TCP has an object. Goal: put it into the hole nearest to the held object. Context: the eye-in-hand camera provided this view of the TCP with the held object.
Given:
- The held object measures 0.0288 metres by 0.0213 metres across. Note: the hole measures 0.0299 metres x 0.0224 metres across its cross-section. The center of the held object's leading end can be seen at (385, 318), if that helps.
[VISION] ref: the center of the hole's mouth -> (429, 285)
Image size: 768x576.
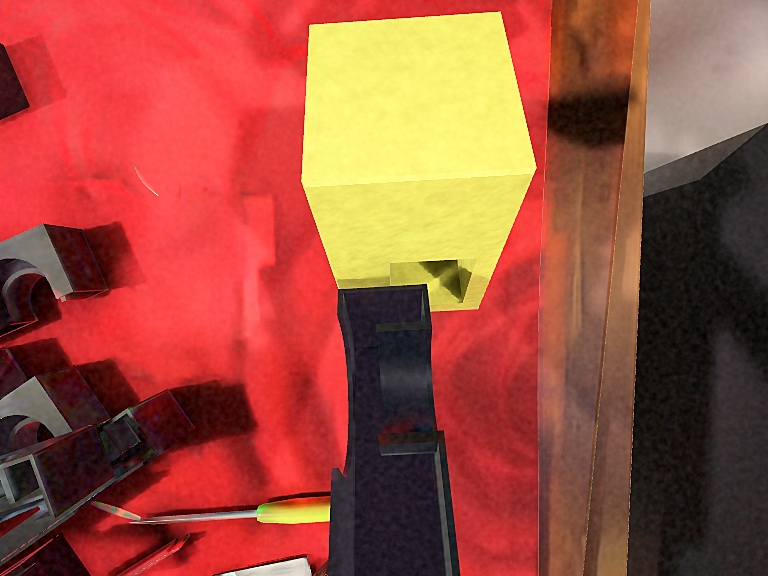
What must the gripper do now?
Tilt the object's rear end 11.6° away from the viewer, pivoting on its leading end. Shift the object 13 mm to the right and 6 mm away from the viewer. Then push it straight in.
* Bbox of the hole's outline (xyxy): [388, 258, 476, 306]
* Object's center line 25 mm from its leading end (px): (389, 410)
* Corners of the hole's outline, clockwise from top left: (388, 263), (476, 258), (462, 303), (392, 306)
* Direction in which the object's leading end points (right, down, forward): [-0.03, -0.81, 0.59]
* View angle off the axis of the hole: 65.6°
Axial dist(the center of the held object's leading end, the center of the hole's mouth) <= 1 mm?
No
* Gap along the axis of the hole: 11 mm
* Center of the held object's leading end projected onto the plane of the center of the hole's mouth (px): (384, 279)
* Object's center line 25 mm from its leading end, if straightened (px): (389, 415)
